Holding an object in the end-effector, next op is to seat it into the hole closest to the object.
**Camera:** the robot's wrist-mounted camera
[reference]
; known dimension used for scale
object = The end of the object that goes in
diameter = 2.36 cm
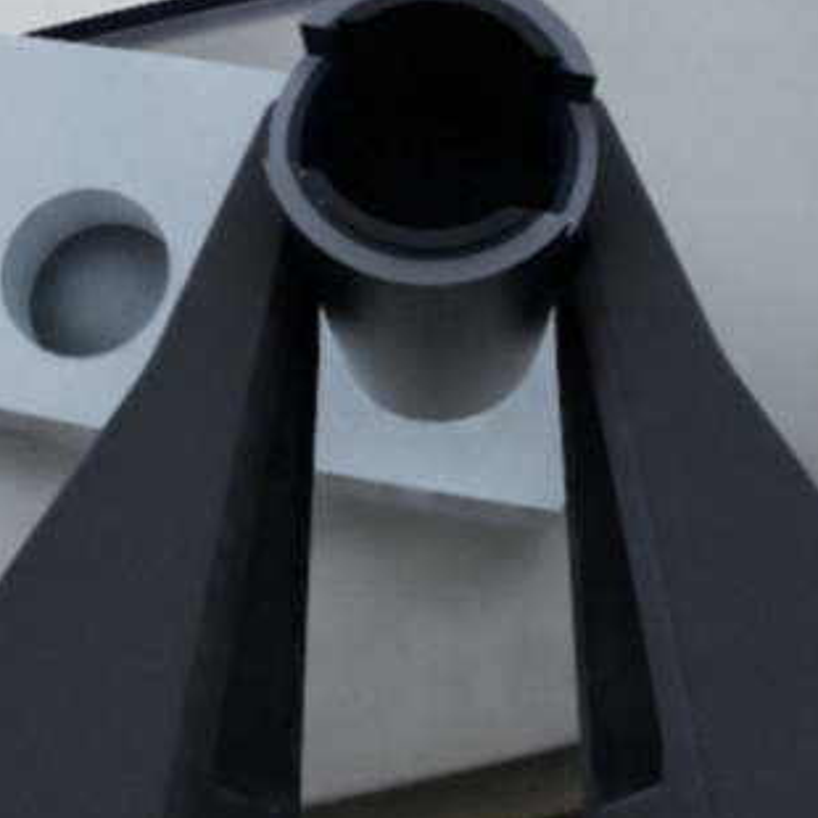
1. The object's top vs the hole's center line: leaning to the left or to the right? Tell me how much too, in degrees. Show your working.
Bottom at (439, 320)
50 mm back along its center line: (433, 169)
If it were straight, that would be at (450, 146)
The difference has a component of 16.8 px to the left
At about 13.17 px/mm, that's 16.8 / 13.17 = 1.3 mm
Its top leans asin(1.3 / 50) = 1° that way, so its bottom points to the right
Answer: left, 1°

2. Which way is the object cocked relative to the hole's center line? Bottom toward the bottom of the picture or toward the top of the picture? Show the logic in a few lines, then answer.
Bottom at (439, 320)
50 mm back along its center line: (433, 169)
If it were straight, that would be at (450, 146)
The difference has a component of 22.7 px toward the bottom of the picture
At about 12.14 px/mm, that's 22.7 / 12.14 = 1.9 mm
Its top leans asin(1.9 / 50) = 2° that way, so its bottom points toward the top of the picture
Answer: up

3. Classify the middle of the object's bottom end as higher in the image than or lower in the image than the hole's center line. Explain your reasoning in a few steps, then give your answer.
Bottom at (439, 320), hole at (434, 332)
Gap along the axis ≈ 24.5 mm
Pushed straight in, it lands at (436, 369)
Its miss has a component of 36.9 px toward the bottom of the picture
Scale that way ≈ 7.28 px/mm
Offset = 36.9 / 7.28 = 5.1 mm
Answer: lower
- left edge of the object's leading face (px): (335, 320)
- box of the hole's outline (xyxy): [342, 245, 526, 422]
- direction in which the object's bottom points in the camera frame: [0.01, 0.27, 0.96]
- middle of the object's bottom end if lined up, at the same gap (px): (437, 278)
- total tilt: 3°
